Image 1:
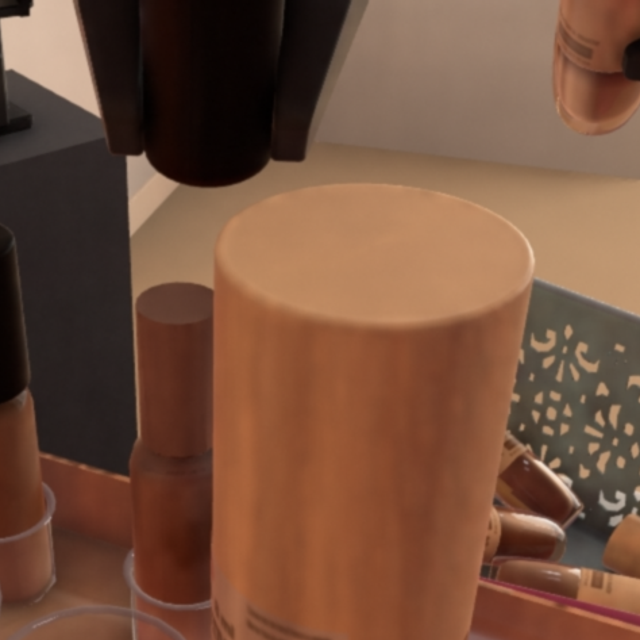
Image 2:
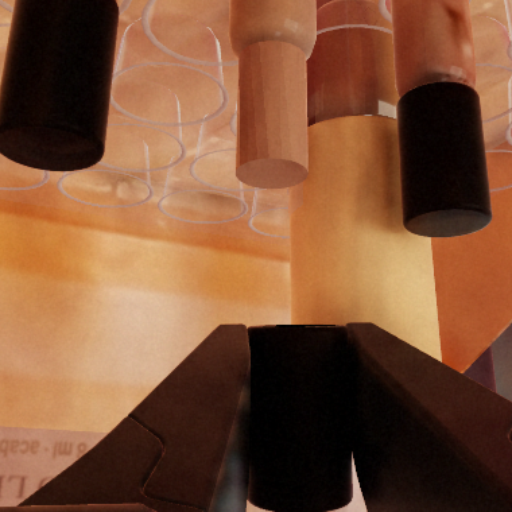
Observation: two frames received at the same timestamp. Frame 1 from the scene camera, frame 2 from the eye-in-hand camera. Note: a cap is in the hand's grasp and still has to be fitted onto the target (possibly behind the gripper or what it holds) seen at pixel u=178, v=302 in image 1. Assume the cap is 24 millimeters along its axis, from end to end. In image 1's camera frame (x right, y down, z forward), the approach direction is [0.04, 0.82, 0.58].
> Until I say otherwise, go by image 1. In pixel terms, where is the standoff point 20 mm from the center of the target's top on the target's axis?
[176, 152]
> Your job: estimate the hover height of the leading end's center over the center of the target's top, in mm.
22.0 mm
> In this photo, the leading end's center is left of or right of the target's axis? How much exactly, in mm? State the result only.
Right, 3.7 mm
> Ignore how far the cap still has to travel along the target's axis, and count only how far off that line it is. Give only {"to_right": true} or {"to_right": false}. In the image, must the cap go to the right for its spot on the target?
{"to_right": false}
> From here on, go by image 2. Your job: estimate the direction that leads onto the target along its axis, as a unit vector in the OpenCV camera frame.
[0.01, -0.92, 0.40]
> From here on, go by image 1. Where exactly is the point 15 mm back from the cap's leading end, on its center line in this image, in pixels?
[211, 29]
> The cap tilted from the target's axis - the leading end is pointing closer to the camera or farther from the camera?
Farther
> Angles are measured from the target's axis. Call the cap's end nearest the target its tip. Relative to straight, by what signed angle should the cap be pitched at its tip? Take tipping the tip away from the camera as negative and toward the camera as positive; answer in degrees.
+15°
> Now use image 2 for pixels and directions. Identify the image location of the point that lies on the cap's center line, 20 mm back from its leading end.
[299, 471]
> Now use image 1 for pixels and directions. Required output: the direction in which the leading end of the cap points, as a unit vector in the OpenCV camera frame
[0.03, 0.64, 0.77]
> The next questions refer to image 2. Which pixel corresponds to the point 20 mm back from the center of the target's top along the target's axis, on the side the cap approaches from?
[271, 304]
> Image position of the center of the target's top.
[271, 174]
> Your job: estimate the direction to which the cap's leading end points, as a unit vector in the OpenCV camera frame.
[-0.01, -0.99, 0.16]
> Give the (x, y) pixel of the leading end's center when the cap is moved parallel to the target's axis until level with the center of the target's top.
[295, 185]
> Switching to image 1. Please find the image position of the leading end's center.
[208, 149]
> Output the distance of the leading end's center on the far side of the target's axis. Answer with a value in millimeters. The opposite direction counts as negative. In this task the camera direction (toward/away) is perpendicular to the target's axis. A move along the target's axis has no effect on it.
-4.2
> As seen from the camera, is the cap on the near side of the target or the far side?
near
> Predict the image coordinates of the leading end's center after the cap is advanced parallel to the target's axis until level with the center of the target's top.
[208, 318]
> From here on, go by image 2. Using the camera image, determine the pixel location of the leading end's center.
[297, 325]
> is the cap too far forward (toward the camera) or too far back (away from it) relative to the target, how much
too far back, 4.3 mm
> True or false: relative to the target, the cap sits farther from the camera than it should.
True
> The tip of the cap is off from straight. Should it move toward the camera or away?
away
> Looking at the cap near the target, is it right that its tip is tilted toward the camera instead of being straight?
Yes
